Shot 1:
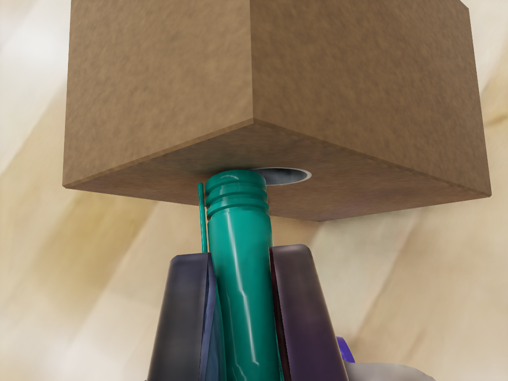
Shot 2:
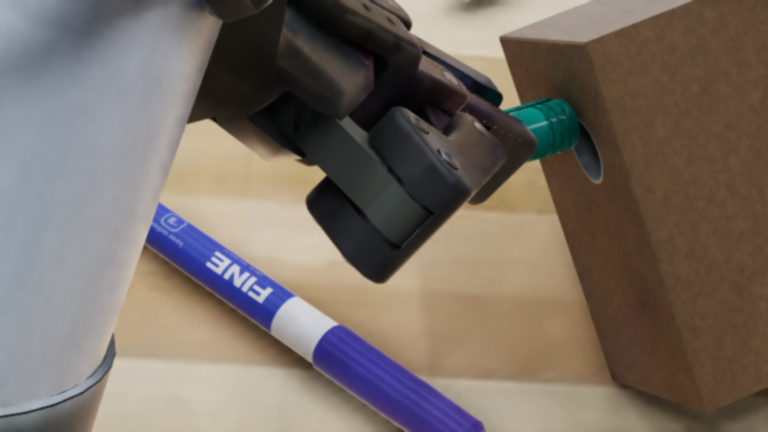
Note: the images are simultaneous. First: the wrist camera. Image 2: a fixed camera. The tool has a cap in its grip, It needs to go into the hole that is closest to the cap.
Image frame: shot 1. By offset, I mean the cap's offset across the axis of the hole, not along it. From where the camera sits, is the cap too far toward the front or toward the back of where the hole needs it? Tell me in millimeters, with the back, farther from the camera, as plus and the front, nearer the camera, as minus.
-3 mm

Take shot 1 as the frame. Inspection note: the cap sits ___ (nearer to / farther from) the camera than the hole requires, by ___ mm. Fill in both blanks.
Nearer to, 3 mm

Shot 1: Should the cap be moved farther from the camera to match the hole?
Yes

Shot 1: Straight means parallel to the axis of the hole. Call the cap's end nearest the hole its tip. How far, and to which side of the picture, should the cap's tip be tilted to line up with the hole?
4.9° to the right

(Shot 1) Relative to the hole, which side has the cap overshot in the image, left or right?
Left

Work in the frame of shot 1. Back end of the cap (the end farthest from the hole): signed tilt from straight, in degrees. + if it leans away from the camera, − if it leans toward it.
-12.8°
